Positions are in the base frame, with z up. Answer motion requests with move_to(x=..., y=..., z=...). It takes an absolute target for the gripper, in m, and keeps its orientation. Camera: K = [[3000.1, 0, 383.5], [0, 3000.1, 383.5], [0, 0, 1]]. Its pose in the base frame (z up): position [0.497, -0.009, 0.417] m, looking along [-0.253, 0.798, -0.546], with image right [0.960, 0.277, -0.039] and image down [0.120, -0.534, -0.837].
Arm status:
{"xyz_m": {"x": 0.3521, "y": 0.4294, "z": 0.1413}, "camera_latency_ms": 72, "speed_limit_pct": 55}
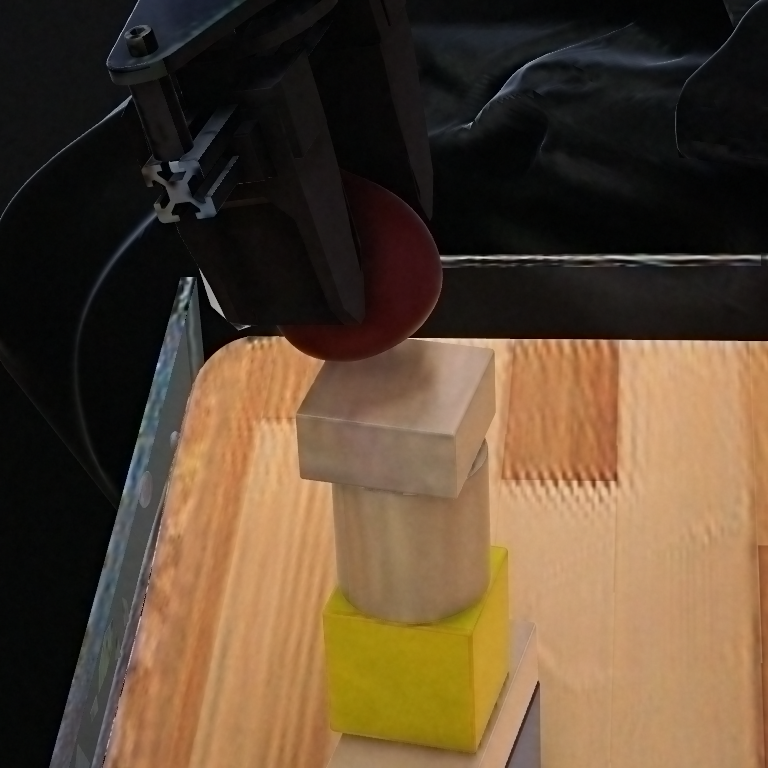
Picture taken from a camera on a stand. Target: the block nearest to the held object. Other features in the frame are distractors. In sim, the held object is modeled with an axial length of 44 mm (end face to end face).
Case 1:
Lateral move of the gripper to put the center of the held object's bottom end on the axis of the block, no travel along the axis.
move_to(x=0.3554, y=0.4285, z=0.1413)

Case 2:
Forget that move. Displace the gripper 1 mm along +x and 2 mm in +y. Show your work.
Now at {"x": 0.3521, "y": 0.4294, "z": 0.1413}
Move by {"x": 0.0010, "y": 0.0020, "z": 0.0000}
x: 0.3521 + 0.0010 = 0.3531
y: 0.4294 + 0.0020 = 0.4314
z: 0.1413 + 0.0000 = 0.1413
=> move_to(x=0.3531, y=0.4314, z=0.1413)
